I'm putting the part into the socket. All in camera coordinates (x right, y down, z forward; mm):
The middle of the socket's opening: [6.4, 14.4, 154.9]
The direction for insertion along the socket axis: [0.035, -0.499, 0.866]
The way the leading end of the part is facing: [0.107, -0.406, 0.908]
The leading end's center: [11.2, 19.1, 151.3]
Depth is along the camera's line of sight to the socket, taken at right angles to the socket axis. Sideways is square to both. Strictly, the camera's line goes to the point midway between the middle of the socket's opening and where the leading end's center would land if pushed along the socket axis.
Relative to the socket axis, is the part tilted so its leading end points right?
yes
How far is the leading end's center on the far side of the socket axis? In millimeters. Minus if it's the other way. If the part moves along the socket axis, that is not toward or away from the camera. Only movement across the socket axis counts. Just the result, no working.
+2.5
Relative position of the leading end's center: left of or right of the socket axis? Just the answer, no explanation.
right
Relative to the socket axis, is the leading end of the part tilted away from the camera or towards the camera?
away
